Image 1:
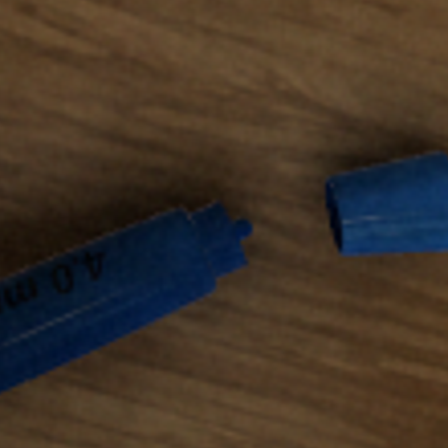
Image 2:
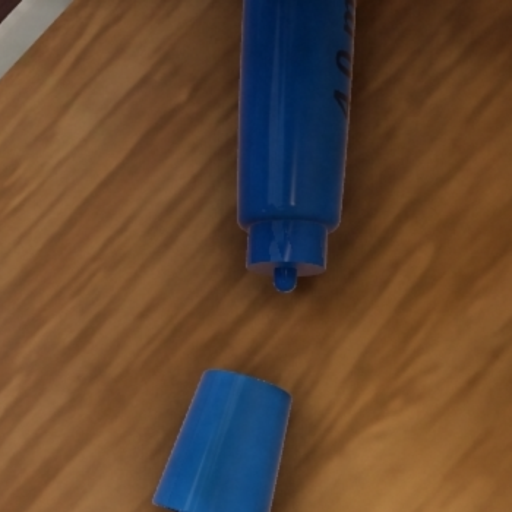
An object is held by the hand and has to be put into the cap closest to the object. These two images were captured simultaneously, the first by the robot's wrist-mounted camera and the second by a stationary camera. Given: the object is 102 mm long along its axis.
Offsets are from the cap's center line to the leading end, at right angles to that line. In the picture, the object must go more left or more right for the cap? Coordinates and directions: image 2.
More left
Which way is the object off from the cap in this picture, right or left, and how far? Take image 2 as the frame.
Right, 1 mm
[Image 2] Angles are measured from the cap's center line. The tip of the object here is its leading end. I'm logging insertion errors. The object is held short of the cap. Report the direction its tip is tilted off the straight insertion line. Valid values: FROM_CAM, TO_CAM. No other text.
FROM_CAM
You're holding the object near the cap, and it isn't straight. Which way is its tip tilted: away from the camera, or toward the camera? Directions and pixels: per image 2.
away
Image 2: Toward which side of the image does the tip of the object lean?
Right
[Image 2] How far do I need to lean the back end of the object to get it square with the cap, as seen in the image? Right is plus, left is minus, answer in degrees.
13°
